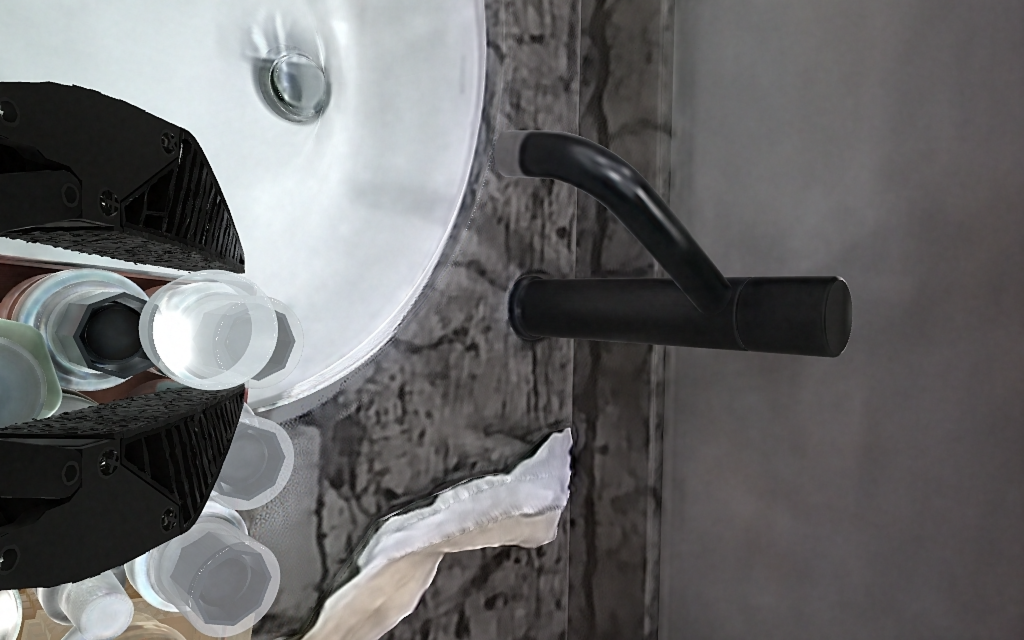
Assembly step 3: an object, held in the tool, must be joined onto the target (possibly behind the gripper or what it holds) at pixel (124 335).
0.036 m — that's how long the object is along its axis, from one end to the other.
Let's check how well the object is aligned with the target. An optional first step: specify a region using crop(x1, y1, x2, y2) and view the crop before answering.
crop(0, 160, 340, 500)
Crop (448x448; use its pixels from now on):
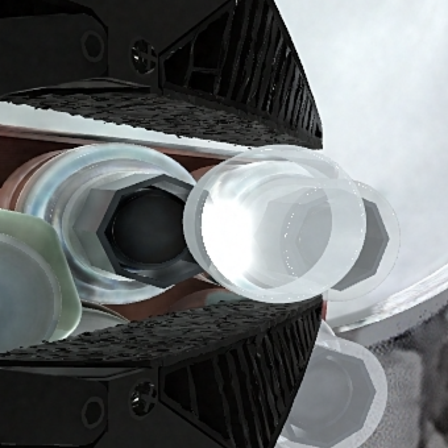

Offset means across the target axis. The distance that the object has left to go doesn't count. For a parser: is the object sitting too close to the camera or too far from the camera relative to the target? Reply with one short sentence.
It is too far from the camera.

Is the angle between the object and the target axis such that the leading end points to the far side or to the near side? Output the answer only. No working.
far side

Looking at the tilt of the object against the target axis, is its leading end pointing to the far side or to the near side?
far side

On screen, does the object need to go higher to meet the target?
No

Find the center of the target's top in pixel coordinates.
[163, 231]

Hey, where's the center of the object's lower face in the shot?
[260, 221]

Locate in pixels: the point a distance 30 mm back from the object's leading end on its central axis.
[280, 223]

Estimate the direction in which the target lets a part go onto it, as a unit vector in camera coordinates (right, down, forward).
[-0.70, -0.04, 0.72]

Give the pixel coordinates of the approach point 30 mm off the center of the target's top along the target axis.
[205, 239]

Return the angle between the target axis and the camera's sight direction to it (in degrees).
14 deg

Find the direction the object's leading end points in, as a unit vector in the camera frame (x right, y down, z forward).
[-0.54, 0.00, 0.84]

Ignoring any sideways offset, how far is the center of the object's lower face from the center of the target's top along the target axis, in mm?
Can't tell exactly from nearly end-on: roughly 0 to 24 mm. A look from the side would settle it.

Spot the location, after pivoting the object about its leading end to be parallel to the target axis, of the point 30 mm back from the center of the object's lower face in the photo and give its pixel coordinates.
[313, 228]

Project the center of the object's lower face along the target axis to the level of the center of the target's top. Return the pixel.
[243, 219]

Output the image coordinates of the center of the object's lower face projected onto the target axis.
[178, 234]
